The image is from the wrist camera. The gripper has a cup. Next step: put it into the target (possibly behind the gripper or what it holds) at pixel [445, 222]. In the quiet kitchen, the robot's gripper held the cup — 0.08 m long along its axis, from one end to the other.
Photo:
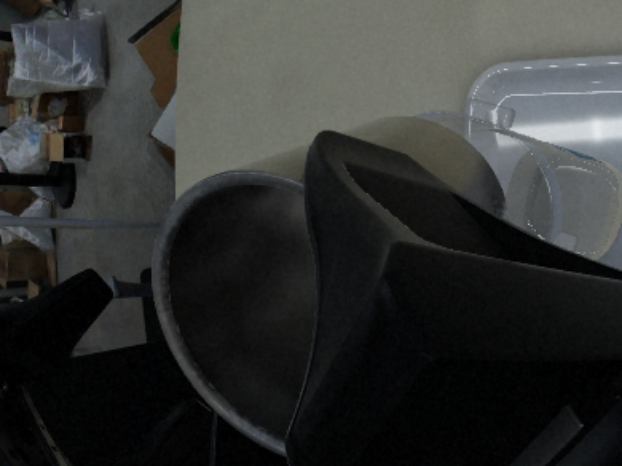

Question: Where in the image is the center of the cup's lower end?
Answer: [404, 220]
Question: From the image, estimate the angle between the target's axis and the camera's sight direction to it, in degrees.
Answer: 30
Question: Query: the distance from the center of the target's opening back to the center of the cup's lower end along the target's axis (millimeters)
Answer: 19
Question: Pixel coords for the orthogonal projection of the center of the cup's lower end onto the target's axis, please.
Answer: [416, 225]
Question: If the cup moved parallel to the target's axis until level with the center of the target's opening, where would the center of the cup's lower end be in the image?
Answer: [433, 217]
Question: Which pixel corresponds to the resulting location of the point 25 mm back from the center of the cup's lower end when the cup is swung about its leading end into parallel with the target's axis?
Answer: [356, 225]
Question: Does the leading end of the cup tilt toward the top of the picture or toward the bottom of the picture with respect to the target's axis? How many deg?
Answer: 16 degrees up
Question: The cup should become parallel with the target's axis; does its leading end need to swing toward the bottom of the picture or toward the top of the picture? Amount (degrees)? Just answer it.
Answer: 16 degrees down
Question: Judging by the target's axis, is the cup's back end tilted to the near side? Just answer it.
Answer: Yes
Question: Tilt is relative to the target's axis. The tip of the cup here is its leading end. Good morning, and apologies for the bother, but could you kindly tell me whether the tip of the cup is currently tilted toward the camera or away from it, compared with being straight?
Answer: Away
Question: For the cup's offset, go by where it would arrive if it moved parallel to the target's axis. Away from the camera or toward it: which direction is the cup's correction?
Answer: Toward the camera.
